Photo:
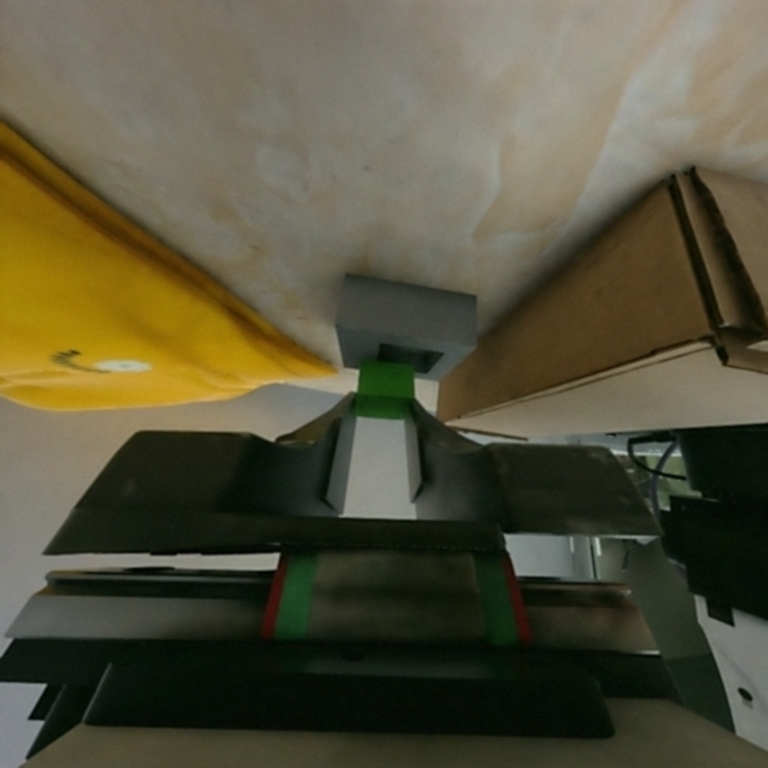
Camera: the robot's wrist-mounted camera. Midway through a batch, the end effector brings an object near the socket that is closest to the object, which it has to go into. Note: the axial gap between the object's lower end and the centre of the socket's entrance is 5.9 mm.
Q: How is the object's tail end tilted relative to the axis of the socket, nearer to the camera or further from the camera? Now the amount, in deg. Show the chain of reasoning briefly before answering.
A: If it were straight, the object would be seen about 71° from end-on
It's seen about 57° from end-on
Its tail end leans 71 - 57 = 14° nearer to the camera, so its leading end points further from the camera
Answer: 14° nearer
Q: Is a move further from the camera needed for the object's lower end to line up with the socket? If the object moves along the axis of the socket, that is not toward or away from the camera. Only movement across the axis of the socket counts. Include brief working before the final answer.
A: Leading end at x=383, y=376, socket at x=406, y=360
Gap along the axis ≈ 5.9 mm
Pushed straight in, it lands at x=384, y=368
Its miss has a component of 10.1 px further from the camera
Scale that way ≈ 0.62 px/mm
Offset = 10.1 / 0.62 = 16.3 mm
Answer: No
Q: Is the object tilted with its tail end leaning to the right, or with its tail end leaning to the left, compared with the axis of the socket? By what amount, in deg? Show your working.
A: Leading end at x=383, y=376
20 mm back along its center line: x=382, y=404
If it were straight, that would be at x=379, y=407
The difference has a component of 3.1 px to the right
At about 1.65 px/mm, that's 3.1 / 1.65 = 1.9 mm
Its tail end leans asin(1.9 / 20) = 5° that way, so its leading end points to the left
Answer: 5° right
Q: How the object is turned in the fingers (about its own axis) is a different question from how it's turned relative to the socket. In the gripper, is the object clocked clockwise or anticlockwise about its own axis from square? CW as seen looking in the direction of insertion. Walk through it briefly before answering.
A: Across its leading end, its midline runs from x=358, y=374 to x=407, y=379
Square in the fingers, that would run from x=358, y=376 to x=408, y=377
So it's rolled about 9° clockwise
Answer: Clockwise
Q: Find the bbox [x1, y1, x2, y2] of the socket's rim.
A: [375, 342, 445, 374]
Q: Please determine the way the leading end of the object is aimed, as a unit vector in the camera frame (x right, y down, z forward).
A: [0.02, -0.86, 0.52]
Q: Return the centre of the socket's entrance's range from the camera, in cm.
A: 13.1 cm
